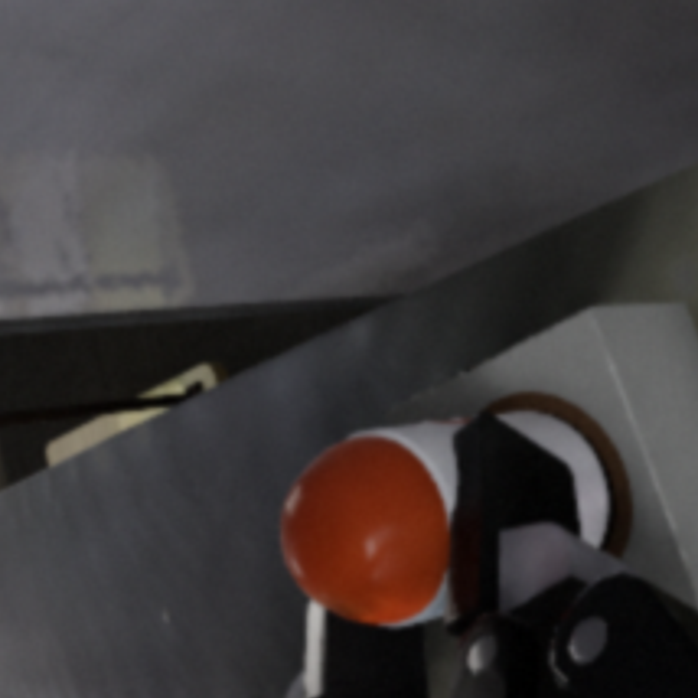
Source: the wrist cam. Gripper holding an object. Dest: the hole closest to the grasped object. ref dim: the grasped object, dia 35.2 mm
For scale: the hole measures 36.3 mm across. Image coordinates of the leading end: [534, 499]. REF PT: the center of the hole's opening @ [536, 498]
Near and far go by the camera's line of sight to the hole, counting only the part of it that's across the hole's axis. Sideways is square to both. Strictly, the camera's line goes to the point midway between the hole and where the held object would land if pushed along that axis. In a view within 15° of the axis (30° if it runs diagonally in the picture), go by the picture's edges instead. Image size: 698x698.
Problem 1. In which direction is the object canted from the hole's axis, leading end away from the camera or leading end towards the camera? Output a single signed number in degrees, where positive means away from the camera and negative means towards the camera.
3
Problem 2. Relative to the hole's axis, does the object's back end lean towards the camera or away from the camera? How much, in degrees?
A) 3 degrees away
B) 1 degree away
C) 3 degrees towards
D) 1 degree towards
C
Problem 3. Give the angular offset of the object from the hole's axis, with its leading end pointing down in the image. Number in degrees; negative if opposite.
5
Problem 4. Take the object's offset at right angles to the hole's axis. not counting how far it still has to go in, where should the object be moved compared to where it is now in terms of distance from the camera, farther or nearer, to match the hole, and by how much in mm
farther, 2 mm
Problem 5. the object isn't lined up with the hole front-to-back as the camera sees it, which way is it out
forward, toward the camera
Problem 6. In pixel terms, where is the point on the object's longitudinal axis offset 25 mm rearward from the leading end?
[457, 514]
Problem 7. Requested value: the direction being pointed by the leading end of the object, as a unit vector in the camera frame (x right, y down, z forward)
[0.57, 0.05, 0.82]
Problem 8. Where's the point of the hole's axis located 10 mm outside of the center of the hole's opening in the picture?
[507, 509]
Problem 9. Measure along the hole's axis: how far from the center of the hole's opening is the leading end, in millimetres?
3 mm
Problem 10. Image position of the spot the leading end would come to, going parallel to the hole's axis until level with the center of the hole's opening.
[542, 495]
